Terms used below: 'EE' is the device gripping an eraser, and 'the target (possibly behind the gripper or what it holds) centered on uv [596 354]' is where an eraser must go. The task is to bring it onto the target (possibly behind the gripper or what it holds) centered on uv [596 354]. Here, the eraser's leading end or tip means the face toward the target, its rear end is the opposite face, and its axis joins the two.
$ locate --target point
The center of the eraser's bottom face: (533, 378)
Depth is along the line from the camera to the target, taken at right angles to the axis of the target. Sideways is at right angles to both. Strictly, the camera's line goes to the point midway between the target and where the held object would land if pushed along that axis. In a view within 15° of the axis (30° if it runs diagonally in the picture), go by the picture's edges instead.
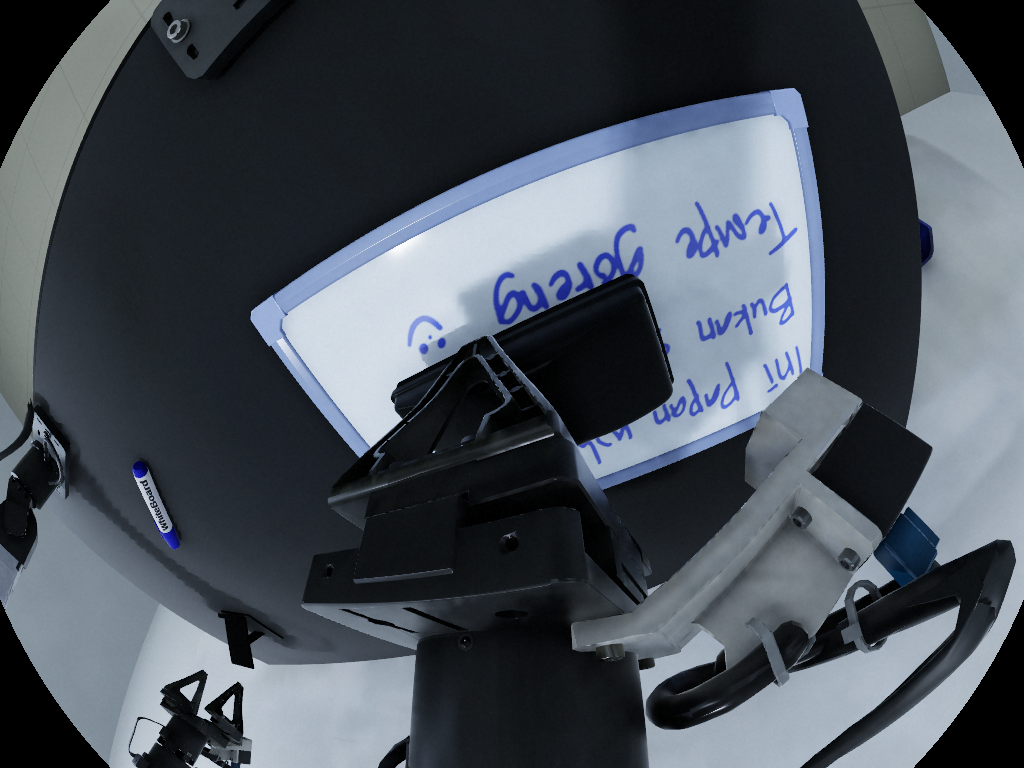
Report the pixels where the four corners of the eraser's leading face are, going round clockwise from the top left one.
(393, 385), (633, 270), (667, 372), (460, 457)
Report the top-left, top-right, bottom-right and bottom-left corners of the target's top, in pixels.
(273, 318), (789, 110), (810, 390), (441, 528)
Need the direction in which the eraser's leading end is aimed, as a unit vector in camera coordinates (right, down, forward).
[-0.04, -0.62, 0.78]
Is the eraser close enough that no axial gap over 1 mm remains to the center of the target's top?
No
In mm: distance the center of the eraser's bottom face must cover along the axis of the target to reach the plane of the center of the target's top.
26.0 mm
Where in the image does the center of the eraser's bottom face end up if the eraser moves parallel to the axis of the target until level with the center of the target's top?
(528, 350)
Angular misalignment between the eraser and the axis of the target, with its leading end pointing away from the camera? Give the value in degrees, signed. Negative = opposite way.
-6
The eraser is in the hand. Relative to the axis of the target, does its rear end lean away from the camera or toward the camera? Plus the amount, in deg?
6 deg away
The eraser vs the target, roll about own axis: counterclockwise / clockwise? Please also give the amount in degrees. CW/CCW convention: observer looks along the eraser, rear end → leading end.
5 deg counterclockwise
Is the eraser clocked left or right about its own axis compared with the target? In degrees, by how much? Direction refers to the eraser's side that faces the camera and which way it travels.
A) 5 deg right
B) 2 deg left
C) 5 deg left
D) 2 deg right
C
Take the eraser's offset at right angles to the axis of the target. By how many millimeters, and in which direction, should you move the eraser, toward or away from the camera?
14.8 mm away from the camera
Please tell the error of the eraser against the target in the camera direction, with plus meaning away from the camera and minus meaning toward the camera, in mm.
-14.8 mm
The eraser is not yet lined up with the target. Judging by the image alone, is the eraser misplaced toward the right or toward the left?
Toward the left
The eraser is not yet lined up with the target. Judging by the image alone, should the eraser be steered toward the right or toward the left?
Toward the right
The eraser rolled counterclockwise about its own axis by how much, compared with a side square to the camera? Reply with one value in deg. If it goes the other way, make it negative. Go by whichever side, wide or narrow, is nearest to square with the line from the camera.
19
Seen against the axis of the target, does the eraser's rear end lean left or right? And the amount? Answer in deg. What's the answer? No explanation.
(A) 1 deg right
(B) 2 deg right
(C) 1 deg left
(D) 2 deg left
D
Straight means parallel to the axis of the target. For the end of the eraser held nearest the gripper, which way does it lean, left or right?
left
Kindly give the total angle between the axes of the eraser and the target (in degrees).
6
